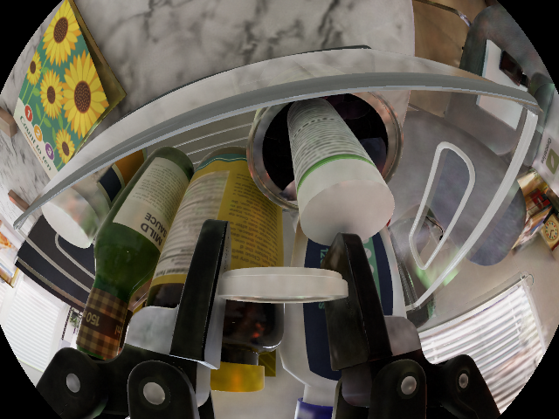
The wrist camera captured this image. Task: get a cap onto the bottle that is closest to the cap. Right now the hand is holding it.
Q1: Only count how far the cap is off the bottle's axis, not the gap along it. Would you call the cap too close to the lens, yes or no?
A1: No
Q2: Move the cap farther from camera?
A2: No
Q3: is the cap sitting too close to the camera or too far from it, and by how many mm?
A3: too far from the camera, 2.5 mm
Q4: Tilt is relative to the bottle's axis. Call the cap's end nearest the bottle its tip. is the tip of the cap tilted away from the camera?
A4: no
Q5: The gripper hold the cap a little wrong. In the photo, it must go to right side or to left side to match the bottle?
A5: Right side
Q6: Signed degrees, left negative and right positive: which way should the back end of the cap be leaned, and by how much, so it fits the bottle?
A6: +5°
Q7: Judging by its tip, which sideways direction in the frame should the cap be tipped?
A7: Left
